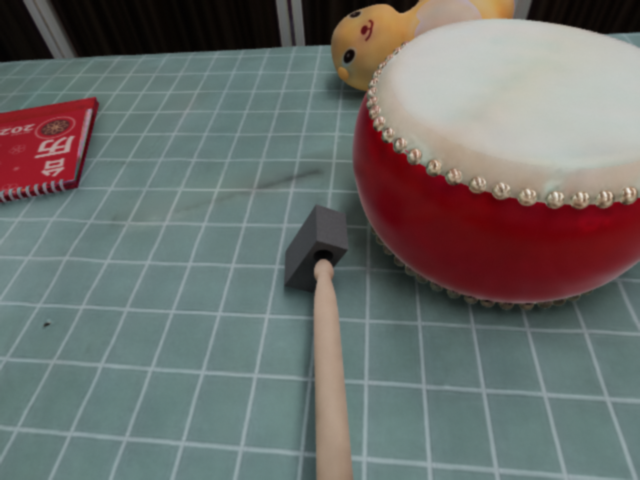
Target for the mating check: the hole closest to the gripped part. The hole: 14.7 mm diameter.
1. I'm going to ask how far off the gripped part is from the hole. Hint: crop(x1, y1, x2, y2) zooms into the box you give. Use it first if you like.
crop(270, 220, 390, 340)
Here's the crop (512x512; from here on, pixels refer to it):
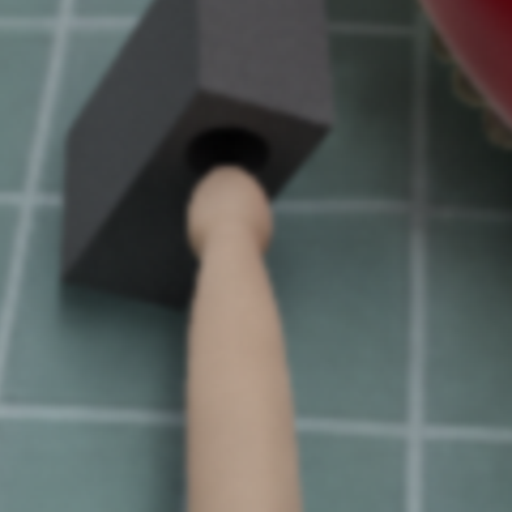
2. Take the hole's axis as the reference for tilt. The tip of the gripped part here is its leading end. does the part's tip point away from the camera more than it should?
yes
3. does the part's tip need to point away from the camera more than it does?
no
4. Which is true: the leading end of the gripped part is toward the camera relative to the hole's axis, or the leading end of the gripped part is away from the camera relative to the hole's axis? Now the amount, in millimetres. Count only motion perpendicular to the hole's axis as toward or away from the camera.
Away, 5 mm
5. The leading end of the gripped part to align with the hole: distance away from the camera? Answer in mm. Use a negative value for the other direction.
-5
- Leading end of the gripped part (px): [227, 181]
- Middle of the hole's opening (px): [227, 153]
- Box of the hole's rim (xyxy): [184, 126, 269, 180]
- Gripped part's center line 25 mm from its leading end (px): [232, 274]
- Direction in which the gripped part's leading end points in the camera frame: [-0.03, -0.55, 0.83]
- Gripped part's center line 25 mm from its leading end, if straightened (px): [231, 302]
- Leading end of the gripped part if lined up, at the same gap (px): [227, 164]
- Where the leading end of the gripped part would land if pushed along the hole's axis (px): [227, 171]
